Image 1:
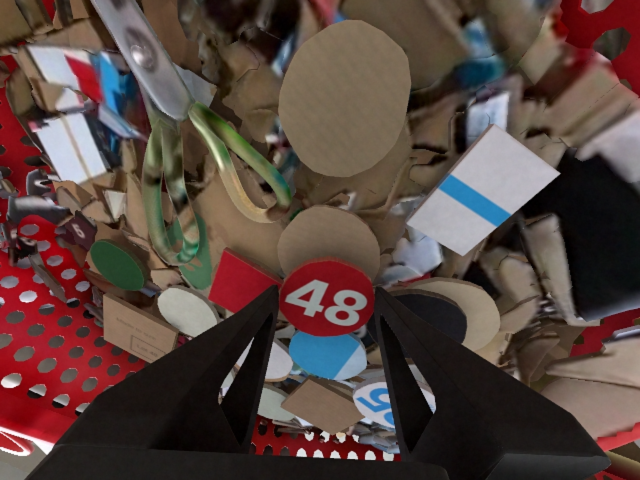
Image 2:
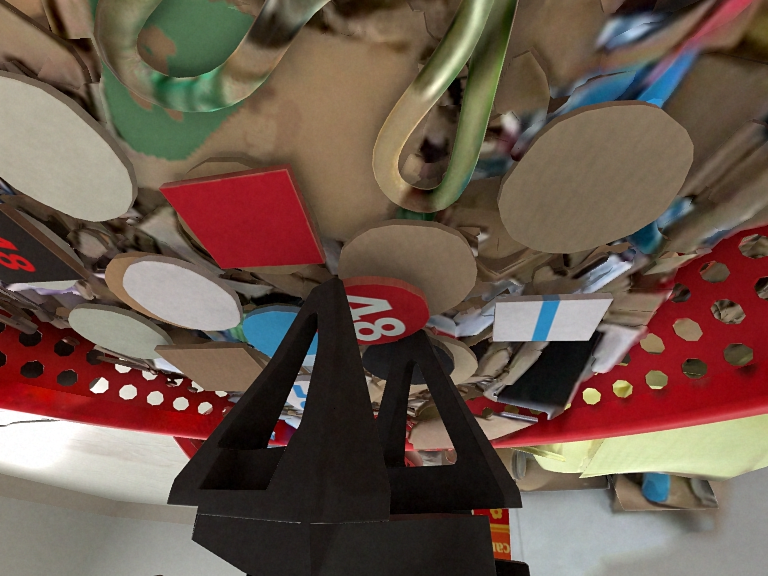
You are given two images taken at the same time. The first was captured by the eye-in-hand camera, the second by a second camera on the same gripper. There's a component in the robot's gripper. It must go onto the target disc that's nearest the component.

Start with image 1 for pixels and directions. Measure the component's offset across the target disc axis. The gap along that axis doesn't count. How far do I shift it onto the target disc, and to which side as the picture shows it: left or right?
4.8 mm to the left
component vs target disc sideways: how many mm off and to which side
4.8 mm, right
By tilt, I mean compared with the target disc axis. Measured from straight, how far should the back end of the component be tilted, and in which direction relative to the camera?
2.5°, away from the camera
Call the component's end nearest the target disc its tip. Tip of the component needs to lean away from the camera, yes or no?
No
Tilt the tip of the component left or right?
Right
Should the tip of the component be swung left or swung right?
It should be swung right.
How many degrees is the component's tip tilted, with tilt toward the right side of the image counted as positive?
-8.8°
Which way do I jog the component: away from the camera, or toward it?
toward
